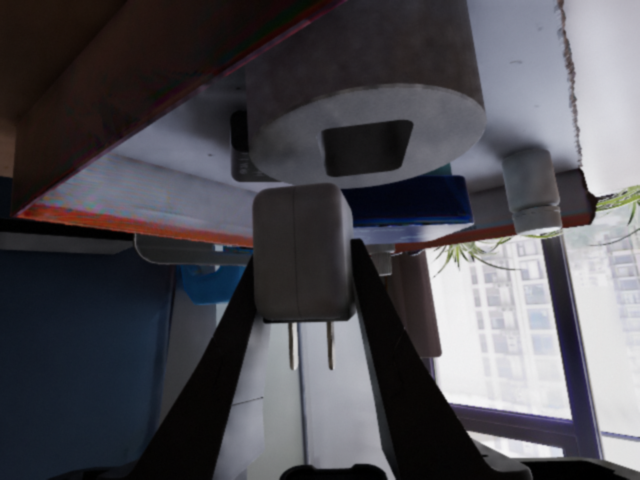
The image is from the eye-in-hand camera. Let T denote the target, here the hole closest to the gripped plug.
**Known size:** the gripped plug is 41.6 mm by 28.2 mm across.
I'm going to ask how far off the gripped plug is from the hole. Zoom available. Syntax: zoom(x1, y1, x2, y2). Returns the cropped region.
zoom(150, 50, 540, 440)
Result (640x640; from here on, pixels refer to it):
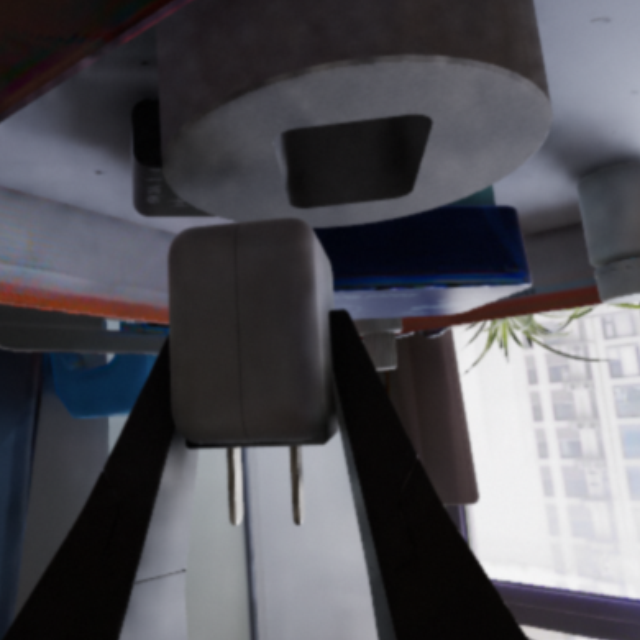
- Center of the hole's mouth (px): (351, 169)
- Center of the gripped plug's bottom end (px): (257, 239)
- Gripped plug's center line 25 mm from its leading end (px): (263, 355)
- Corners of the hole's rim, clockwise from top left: (269, 131), (436, 111), (410, 196), (291, 210)
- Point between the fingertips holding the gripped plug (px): (270, 317)
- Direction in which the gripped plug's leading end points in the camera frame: [-0.05, -0.99, 0.12]
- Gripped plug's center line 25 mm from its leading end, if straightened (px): (266, 354)
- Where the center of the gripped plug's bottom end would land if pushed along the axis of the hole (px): (253, 174)

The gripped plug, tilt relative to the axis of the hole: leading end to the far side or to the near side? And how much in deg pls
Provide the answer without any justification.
3 degrees to the near side

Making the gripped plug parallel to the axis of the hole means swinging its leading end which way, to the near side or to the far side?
Far side

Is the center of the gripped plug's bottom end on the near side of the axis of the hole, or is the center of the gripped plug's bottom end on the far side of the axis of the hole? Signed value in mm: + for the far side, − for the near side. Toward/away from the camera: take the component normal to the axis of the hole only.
-2

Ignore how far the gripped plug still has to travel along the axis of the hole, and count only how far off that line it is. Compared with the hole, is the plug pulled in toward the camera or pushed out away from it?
Pulled in

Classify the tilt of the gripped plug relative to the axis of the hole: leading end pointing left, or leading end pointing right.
Right

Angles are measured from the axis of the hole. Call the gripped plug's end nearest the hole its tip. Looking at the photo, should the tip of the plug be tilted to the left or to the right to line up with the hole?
To the left.

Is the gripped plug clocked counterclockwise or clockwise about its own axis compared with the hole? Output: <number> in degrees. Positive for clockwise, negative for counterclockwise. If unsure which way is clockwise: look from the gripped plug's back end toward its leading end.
-5

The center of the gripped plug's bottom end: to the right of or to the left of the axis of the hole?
Left

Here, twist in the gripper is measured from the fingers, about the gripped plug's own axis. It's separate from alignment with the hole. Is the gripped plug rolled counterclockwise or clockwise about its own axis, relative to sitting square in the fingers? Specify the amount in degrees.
7 degrees counterclockwise

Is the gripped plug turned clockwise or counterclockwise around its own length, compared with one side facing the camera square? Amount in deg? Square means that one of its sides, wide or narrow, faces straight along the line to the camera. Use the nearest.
12 degrees counterclockwise
